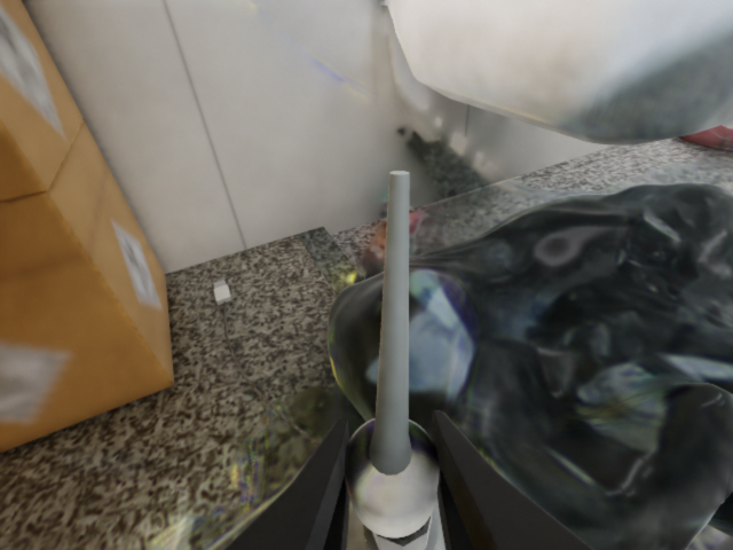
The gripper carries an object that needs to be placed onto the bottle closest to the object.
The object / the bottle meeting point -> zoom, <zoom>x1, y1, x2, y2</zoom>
<zoom>260, 280, 530, 550</zoom>
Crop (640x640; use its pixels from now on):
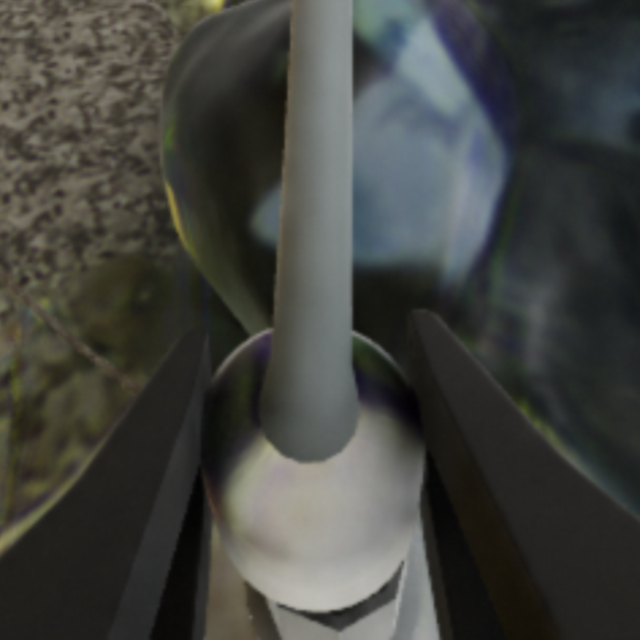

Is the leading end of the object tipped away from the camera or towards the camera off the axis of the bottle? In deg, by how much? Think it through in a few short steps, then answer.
If it were straight, the object would be seen about 21° from end-on
It's seen about 19° from end-on
Its back end leans 21 - 19 = 2° towards the camera, so its leading end points away from the camera
=> 2° away

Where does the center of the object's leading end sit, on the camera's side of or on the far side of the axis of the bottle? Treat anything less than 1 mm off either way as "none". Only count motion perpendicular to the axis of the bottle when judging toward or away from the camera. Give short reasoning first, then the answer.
Leading end at (314, 490), bottle at (330, 536)
Gap along the axis ≈ 7.6 mm
Pushed straight on, it lands at (315, 515)
Its miss has a component of 21.8 px away from the camera
Scale that way ≈ 8.67 px/mm
Offset = 21.8 / 8.67 = 2.5 mm
=> Far side
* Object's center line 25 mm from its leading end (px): (308, 402)
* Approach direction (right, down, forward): [0.07, 0.78, 0.62]
